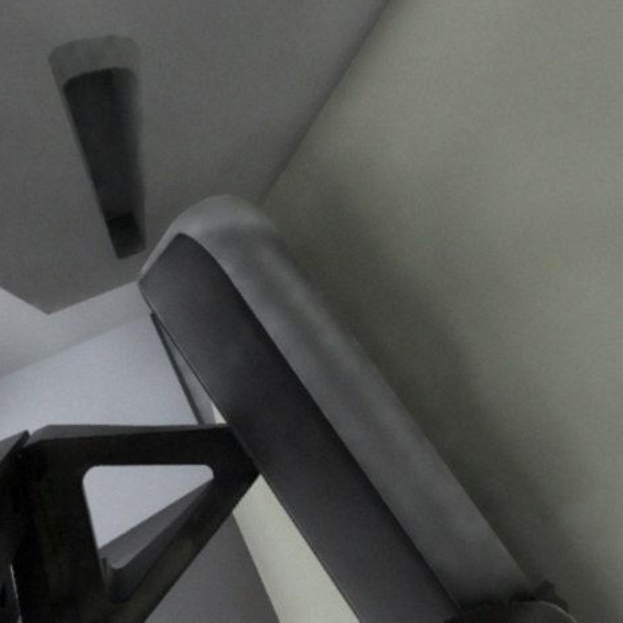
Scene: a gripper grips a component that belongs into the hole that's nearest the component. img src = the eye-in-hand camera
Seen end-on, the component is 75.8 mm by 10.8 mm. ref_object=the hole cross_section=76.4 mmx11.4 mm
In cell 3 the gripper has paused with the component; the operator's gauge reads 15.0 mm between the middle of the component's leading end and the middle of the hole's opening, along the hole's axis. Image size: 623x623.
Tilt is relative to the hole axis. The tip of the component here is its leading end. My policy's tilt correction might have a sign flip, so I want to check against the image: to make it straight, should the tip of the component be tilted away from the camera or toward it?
The tip should be tilted away from the camera.
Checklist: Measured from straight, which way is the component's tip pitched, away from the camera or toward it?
The tip is pitched 14° toward the camera.
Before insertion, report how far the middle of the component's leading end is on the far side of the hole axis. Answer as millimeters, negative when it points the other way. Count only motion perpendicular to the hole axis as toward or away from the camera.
+1.6
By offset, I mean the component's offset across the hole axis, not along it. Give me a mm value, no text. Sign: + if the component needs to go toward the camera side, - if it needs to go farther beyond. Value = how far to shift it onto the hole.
1.6
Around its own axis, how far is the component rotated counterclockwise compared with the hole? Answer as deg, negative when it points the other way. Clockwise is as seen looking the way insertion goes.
-4
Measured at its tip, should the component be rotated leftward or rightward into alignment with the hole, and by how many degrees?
Rightward, 11°
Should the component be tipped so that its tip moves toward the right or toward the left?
Its tip should move toward the right.
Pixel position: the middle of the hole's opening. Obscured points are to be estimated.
(123, 202)
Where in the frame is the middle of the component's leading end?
(161, 246)
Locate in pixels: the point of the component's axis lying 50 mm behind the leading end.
(278, 417)
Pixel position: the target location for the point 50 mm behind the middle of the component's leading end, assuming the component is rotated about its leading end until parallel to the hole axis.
(257, 463)
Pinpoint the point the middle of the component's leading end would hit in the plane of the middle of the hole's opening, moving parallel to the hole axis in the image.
(140, 199)
